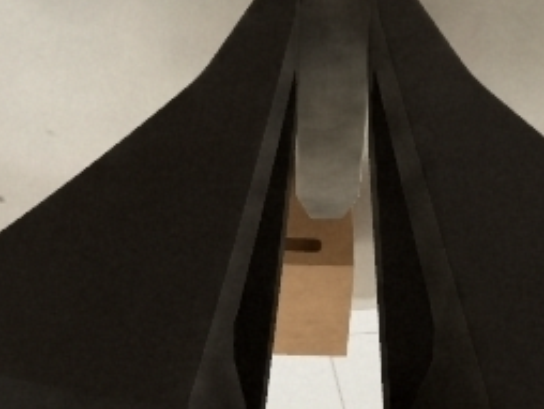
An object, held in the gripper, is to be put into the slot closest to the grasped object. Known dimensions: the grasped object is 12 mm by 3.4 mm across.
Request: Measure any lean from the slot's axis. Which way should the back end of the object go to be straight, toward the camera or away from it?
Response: Away from the camera, by 19°.
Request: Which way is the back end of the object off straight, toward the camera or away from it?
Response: Toward the camera, by 19°.
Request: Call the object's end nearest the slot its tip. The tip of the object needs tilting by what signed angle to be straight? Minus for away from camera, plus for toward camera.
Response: +19°
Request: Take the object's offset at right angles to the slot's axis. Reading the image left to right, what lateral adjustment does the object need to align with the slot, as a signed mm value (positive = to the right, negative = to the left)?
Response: -7.2 mm
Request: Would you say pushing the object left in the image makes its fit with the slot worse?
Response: No
